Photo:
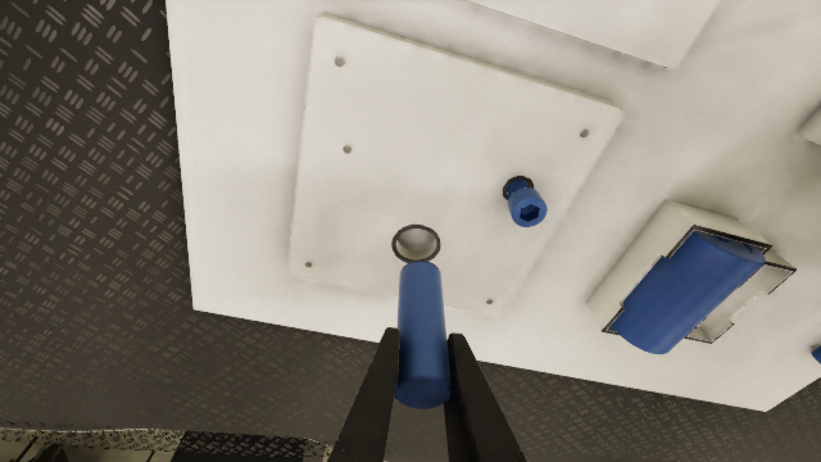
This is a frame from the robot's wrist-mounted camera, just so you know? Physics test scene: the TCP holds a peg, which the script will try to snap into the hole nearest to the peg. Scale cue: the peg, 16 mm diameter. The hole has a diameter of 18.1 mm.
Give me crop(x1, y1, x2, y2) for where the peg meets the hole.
crop(310, 160, 580, 430)
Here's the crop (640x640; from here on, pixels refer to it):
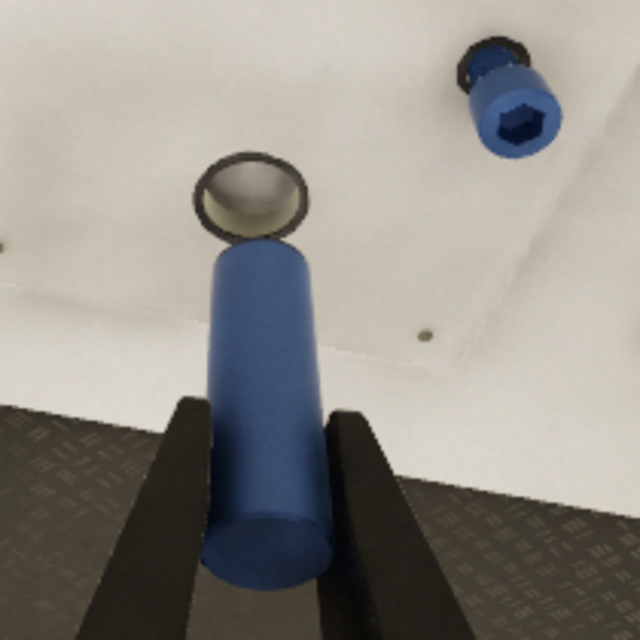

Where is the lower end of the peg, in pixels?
(260,273)

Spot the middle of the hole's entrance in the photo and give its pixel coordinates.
(251,201)

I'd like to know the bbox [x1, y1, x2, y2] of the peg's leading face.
[211, 235, 310, 309]

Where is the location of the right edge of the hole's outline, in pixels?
(300,200)

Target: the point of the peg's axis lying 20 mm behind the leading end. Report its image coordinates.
(262,367)

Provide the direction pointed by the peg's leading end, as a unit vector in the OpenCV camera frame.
[0.01, -0.57, 0.82]

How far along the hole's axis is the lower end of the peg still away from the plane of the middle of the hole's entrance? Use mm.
24.3 mm

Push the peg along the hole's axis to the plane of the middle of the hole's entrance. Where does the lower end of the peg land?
(258,185)

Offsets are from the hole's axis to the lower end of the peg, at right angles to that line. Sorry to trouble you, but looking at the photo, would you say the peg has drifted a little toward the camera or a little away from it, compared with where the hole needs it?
toward

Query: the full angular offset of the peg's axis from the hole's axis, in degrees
0
